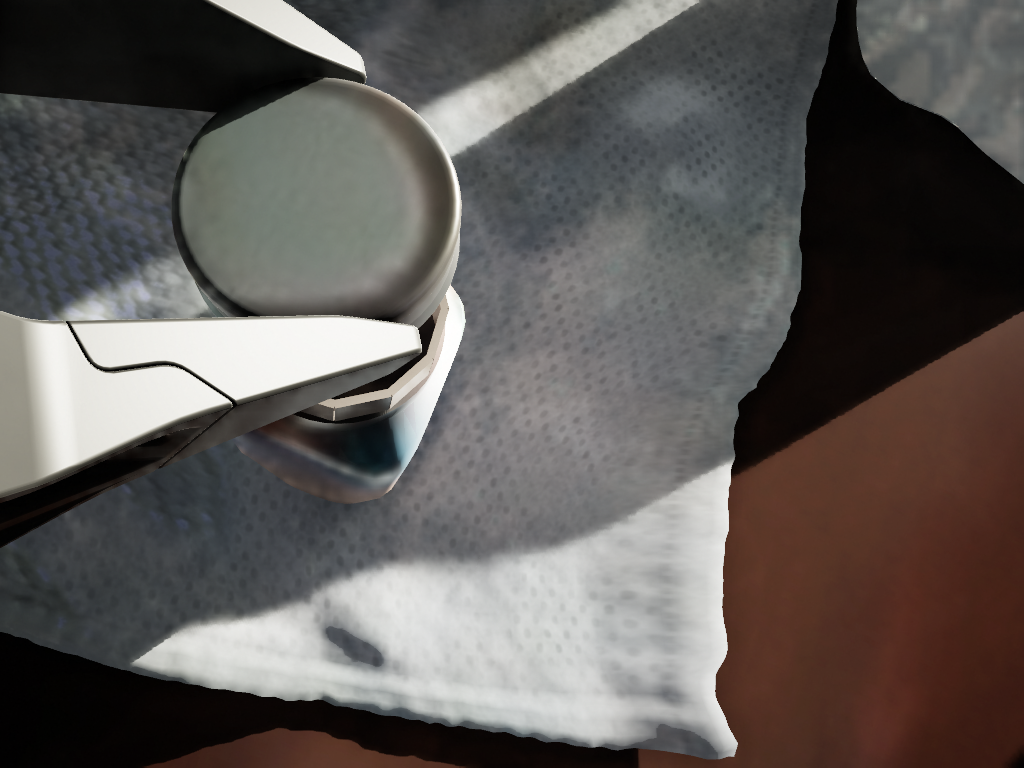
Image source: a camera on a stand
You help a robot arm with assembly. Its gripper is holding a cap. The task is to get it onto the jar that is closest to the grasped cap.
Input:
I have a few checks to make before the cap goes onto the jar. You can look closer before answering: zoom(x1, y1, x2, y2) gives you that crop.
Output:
zoom(80, 40, 510, 470)
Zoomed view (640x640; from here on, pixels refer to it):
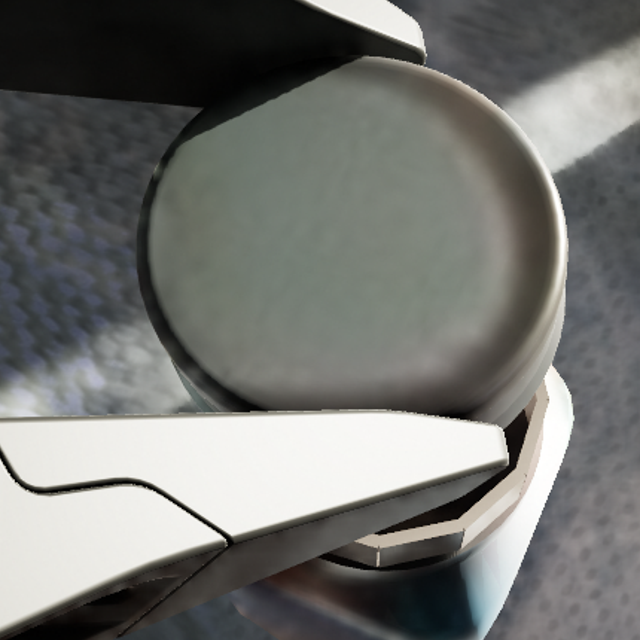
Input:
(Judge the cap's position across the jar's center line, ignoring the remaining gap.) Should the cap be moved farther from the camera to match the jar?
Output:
No
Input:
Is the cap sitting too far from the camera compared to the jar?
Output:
Yes
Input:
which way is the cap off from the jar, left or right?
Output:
left
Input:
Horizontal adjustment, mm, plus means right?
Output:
2 mm
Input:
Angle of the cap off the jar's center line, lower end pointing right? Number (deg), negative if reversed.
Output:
5
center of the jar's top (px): x=387, y=389
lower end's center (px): x=366, y=293
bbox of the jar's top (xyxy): [217, 242, 547, 545]
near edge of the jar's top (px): x=386, y=547
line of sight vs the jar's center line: 21°
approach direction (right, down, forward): [-0.19, 0.27, 0.94]
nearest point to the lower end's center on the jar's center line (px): x=387, y=361
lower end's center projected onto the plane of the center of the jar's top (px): x=366, y=324
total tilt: 5°
